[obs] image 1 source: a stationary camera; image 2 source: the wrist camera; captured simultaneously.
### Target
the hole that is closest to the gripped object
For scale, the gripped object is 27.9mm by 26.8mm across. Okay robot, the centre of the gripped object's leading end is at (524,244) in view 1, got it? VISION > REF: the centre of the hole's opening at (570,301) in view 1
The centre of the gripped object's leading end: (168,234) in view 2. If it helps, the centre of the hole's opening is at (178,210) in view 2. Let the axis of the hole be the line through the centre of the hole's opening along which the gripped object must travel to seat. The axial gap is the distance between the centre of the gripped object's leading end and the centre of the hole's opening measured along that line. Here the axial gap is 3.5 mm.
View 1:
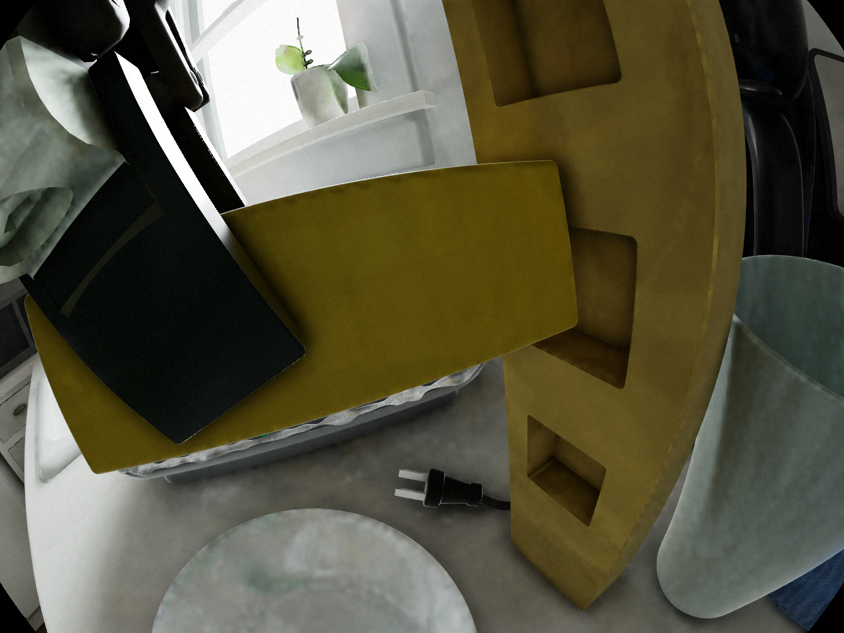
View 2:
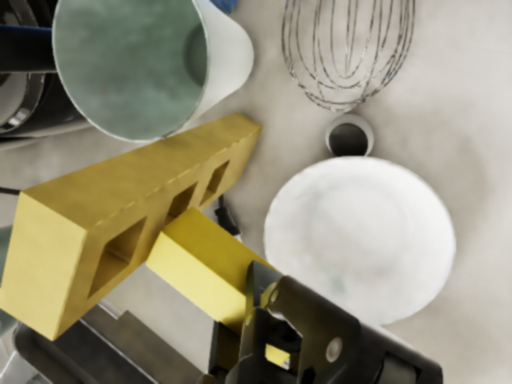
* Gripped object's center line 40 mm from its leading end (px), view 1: (310,296)
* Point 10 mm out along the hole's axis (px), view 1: (535,319)
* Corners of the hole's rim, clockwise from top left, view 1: (513,219), (637,237), (623,391), (524,341)
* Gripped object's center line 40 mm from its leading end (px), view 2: (231,282)
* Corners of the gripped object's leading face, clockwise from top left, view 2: (160,229), (192,204), (175,237), (143,264)
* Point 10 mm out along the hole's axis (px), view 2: (194,219)
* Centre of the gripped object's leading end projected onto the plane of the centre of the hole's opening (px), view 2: (163,230)
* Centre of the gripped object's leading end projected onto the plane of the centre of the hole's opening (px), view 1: (536,240)

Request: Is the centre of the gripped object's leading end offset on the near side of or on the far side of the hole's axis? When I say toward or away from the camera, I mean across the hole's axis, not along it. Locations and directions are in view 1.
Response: Far side

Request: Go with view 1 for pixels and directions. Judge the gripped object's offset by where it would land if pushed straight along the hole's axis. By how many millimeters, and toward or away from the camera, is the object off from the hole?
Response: 2.1 mm away from the camera.

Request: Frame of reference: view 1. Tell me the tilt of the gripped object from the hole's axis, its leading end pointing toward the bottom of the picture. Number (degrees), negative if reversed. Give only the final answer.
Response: 6.1

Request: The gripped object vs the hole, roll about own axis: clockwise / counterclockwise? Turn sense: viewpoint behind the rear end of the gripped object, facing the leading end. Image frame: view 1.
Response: Counterclockwise

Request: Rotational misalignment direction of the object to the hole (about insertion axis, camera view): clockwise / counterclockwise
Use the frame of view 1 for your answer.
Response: counterclockwise

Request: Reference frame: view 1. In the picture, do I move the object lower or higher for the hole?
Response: Move it lower in the picture.

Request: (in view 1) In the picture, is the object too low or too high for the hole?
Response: It's too high in the picture.

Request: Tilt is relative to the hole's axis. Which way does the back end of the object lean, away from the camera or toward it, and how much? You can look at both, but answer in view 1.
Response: Away from the camera, 4.3 degrees.

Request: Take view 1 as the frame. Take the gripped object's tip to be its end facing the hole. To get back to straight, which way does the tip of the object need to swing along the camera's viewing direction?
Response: Away from the camera

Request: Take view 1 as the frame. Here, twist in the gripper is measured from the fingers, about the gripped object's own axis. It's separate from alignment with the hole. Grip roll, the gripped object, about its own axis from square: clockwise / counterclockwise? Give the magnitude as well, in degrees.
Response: Counterclockwise, 14.2°
